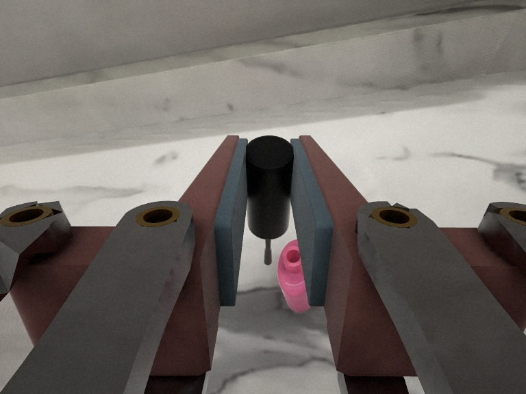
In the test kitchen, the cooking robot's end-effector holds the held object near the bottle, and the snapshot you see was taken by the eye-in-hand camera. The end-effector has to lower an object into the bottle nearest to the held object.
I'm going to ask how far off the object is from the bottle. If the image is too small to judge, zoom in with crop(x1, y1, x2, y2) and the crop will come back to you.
crop(210, 230, 310, 330)
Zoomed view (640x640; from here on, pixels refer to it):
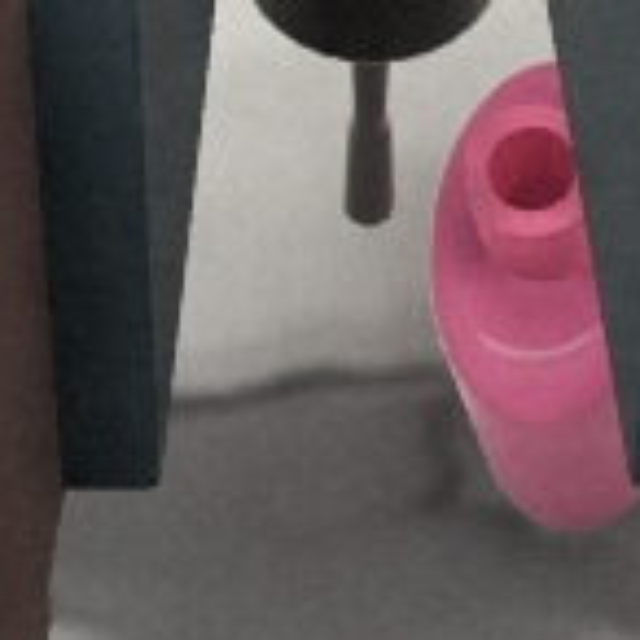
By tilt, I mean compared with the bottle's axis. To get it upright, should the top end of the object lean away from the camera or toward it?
toward
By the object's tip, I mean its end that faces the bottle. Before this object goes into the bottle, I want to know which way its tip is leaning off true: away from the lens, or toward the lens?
Toward the lens
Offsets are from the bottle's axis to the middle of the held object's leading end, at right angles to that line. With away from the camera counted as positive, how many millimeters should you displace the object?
1.4 mm
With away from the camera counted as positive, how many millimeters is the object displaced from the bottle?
-1.4 mm
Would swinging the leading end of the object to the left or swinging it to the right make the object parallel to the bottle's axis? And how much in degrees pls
12° right
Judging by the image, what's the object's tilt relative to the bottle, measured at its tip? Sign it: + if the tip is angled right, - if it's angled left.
-12°
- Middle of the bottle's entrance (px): (531, 168)
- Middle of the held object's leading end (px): (368, 203)
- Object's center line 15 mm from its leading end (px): (370, 102)
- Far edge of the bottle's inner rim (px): (516, 129)
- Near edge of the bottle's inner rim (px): (547, 209)
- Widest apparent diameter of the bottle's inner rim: 90 px
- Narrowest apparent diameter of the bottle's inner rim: 84 px
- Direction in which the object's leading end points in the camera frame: [0.01, 0.63, 0.77]
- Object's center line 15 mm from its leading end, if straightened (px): (332, 124)
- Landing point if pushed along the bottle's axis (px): (385, 239)
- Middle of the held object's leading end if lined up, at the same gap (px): (520, 129)
